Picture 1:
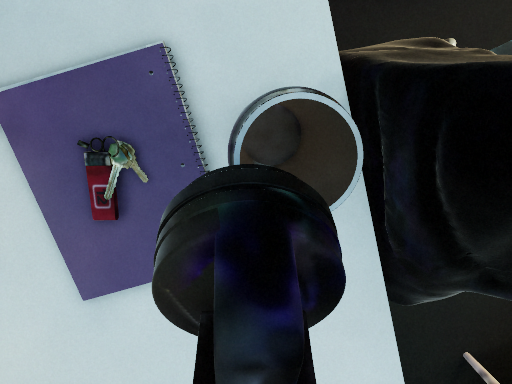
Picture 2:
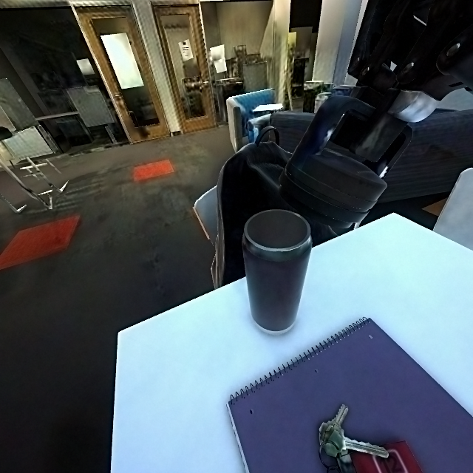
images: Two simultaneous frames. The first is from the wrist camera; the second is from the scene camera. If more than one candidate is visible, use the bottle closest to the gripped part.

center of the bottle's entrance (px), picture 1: (299, 160)
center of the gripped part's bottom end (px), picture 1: (247, 225)
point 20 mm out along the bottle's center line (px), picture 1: (305, 165)
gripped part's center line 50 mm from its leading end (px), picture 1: (251, 326)
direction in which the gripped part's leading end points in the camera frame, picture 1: [-0.05, -0.63, 0.77]
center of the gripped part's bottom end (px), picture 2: (313, 204)
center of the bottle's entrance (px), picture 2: (276, 227)
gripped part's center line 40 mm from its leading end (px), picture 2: (342, 160)
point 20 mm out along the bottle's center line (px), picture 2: (276, 213)
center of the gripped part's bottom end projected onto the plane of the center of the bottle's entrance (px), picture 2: (306, 241)
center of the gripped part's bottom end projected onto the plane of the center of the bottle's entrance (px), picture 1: (245, 199)

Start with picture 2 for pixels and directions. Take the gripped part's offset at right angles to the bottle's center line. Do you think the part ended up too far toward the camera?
Yes

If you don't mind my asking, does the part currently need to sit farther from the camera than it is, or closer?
farther

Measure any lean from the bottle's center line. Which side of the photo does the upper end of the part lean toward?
The right.

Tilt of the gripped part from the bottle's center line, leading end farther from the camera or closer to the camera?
closer

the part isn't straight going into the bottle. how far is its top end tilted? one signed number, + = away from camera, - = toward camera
+12°

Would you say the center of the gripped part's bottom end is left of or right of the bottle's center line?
right

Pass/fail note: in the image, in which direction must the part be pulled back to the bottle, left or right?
Left
